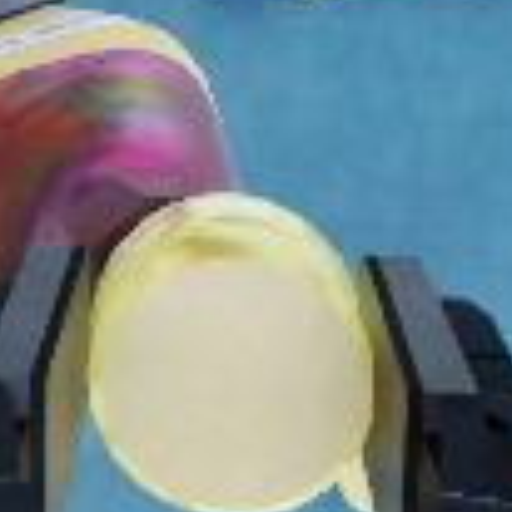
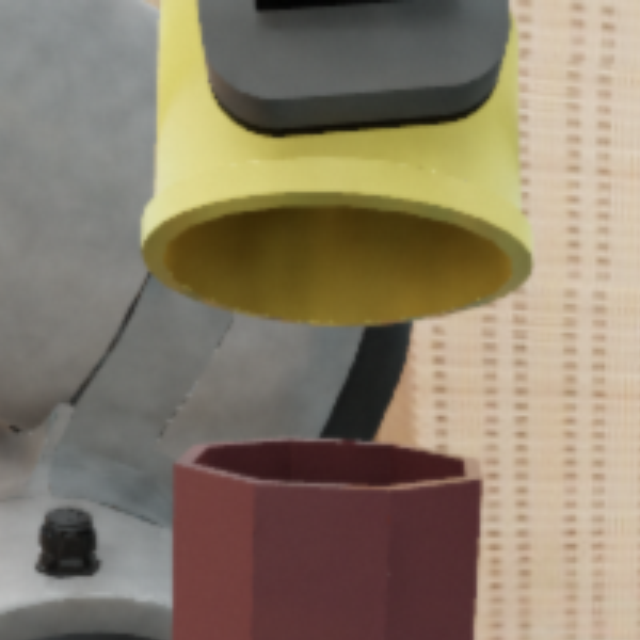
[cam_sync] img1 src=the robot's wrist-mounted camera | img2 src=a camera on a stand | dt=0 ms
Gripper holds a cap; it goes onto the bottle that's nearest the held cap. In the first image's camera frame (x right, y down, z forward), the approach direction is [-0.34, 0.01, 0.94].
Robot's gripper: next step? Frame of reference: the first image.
Tilt the cap's tail end 21 degrees right, pivoting on its leading end. Then guide it straight on.
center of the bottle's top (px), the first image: (177, 291)
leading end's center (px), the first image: (224, 322)
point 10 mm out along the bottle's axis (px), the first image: (202, 310)
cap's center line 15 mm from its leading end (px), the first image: (226, 361)
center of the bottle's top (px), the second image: (334, 460)
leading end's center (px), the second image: (339, 273)
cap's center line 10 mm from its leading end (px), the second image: (340, 160)
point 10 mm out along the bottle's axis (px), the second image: (337, 345)
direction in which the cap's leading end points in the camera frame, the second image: [0.01, 0.99, -0.12]
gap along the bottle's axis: 16.1 mm
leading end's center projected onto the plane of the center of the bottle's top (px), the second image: (334, 461)
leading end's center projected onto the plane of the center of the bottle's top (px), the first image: (182, 291)

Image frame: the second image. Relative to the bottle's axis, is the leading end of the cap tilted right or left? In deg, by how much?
1 degree right
